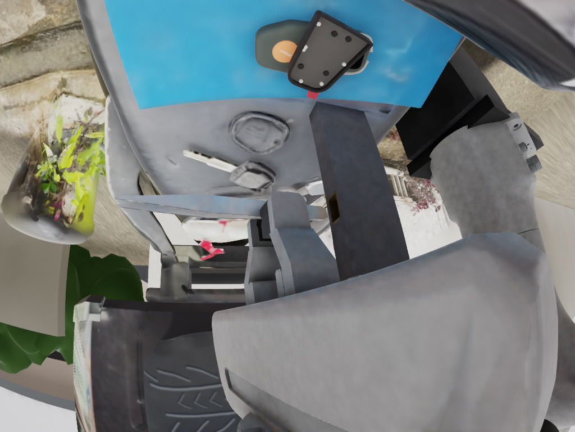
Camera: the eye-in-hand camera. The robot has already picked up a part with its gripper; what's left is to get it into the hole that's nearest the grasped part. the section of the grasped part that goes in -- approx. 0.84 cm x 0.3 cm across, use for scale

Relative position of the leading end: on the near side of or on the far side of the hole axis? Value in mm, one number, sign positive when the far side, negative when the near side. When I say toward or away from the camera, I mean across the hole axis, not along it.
5.0
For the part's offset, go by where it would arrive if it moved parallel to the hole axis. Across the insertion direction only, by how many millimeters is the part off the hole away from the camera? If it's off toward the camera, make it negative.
+5.0 mm
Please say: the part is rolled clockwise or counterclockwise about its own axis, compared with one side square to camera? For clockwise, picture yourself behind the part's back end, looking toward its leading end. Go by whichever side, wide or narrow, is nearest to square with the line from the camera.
counterclockwise
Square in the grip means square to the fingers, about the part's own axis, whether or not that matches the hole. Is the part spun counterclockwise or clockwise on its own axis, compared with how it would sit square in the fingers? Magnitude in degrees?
Unclear from this view: somewhere between 15° clockwise and 16° counterclockwise. I'd look again from closer, or from another side.
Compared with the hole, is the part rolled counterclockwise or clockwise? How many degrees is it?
Can't tell exactly from this view: somewhere between 18° clockwise and 14° counterclockwise. A closer look or another angle would help.
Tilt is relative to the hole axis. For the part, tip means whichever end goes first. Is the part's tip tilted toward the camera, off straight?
No.
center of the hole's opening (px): [334, 208]
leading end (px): [326, 213]
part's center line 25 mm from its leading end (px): [287, 211]
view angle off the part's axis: 53°
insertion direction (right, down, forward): [0.95, 0.04, 0.31]
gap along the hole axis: 2.3 mm
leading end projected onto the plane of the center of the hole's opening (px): [329, 213]
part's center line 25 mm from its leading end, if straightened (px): [283, 211]
